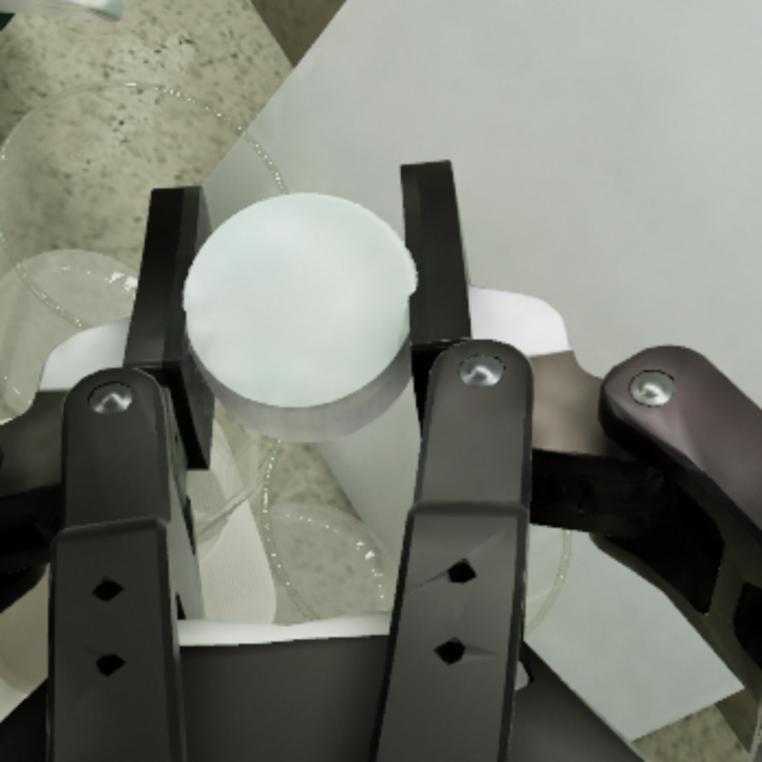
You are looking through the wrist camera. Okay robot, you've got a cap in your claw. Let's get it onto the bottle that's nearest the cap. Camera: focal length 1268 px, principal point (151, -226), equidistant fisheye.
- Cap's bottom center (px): (310, 337)
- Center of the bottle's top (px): (188, 449)
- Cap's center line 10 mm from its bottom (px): (303, 314)
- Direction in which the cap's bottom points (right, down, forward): [0.19, 0.68, 0.70]
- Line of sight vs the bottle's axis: 26.3°
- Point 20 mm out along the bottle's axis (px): (226, 403)
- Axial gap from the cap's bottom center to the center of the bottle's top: 38.2 mm
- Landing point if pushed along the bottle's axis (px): (225, 436)
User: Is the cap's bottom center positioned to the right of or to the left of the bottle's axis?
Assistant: Right
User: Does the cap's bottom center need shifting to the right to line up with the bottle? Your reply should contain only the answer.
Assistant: No
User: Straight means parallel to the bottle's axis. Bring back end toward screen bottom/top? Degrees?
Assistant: Toward screen top, 7.0°
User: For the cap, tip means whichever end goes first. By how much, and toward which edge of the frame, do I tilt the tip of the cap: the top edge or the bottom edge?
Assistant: 7.0° toward the bottom edge
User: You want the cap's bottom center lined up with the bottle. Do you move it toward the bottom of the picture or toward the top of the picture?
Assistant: Down
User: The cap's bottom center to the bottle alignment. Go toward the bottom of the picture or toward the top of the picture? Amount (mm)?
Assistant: Down, 2.8 mm
